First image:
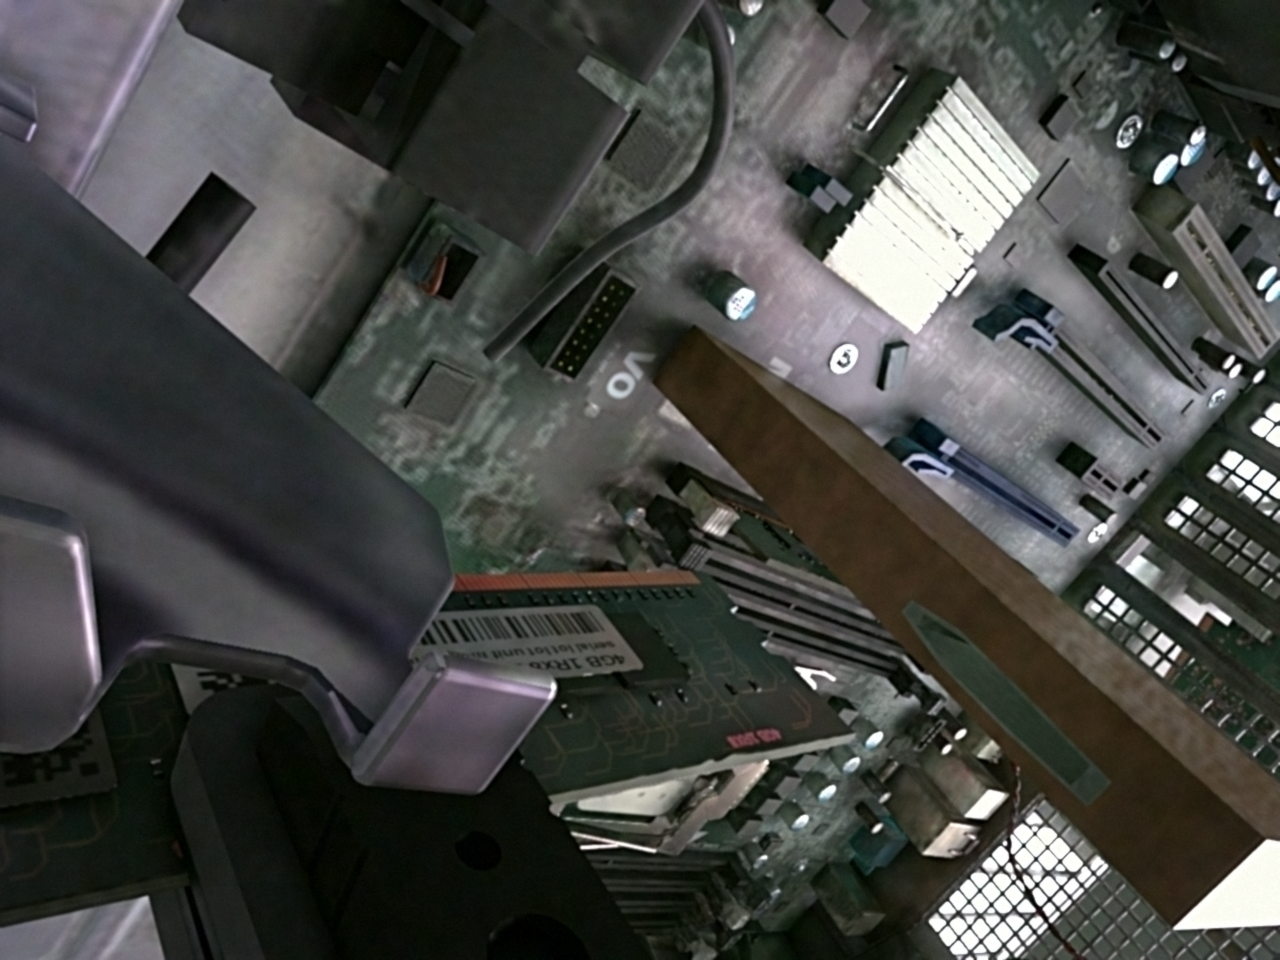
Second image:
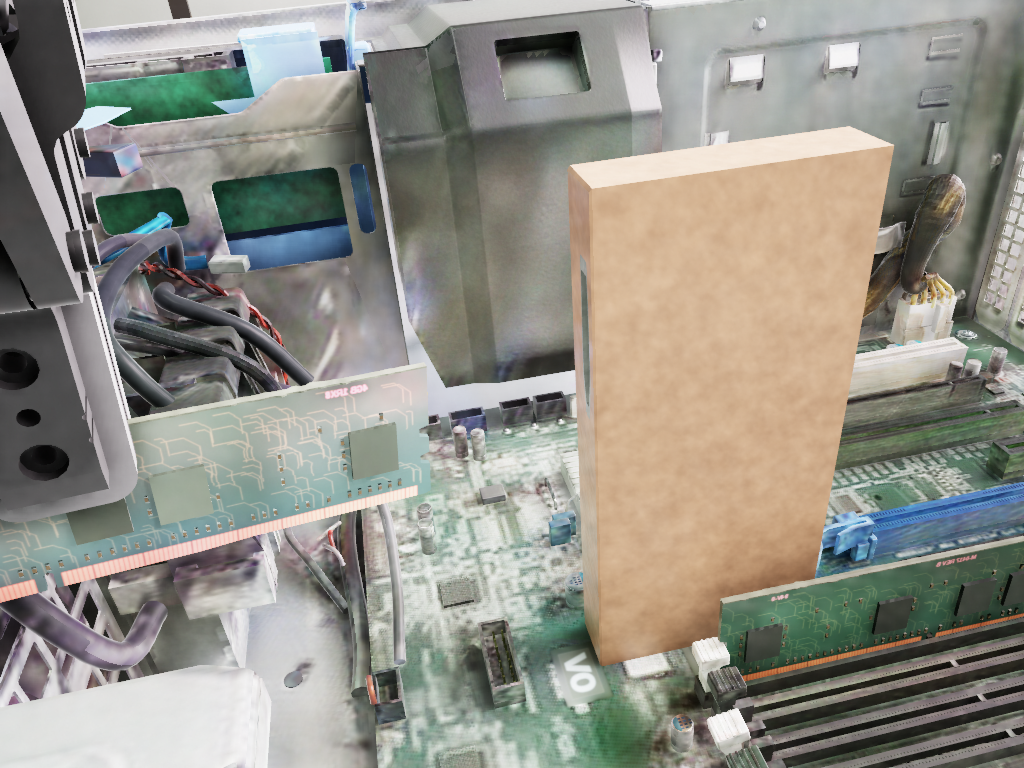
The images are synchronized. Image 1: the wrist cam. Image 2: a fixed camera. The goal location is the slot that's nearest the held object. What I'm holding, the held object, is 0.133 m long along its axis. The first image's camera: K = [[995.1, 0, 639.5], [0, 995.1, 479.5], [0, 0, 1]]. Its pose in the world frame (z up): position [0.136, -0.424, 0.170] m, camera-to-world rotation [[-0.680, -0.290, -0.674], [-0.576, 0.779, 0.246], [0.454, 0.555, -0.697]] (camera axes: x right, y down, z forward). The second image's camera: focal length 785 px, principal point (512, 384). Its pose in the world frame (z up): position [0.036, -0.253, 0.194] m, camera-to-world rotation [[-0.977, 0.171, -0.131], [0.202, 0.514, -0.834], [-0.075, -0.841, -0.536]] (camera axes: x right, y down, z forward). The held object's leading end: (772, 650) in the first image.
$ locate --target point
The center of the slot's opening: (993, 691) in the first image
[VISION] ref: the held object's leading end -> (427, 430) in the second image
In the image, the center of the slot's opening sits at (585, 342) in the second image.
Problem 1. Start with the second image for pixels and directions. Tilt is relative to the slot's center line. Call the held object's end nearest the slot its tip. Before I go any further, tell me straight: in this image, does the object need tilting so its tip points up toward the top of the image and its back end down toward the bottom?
No
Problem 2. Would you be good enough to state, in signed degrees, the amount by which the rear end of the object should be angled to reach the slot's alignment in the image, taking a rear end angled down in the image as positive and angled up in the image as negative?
-1.8°
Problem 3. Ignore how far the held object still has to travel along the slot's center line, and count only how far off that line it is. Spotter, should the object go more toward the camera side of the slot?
No
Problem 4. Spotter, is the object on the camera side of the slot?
Yes
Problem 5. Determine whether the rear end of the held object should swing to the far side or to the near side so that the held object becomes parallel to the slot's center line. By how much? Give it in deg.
14.3° to the far side
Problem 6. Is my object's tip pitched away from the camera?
Yes.
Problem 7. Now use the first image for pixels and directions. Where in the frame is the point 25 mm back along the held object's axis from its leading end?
(625, 665)
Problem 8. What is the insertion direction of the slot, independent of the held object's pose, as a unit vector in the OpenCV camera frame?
[0.68, 0.29, 0.67]
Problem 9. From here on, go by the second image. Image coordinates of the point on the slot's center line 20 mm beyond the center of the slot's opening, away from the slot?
(494, 357)
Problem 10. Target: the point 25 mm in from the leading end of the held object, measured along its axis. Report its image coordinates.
(304, 457)
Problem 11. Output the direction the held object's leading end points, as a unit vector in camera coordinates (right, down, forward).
[0.91, -0.19, 0.37]
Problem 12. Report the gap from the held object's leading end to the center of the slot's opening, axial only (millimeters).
36.3
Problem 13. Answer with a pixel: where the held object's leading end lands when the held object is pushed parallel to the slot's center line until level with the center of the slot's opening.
(598, 399)
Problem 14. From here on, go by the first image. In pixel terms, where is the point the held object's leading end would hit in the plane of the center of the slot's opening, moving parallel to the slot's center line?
(913, 691)
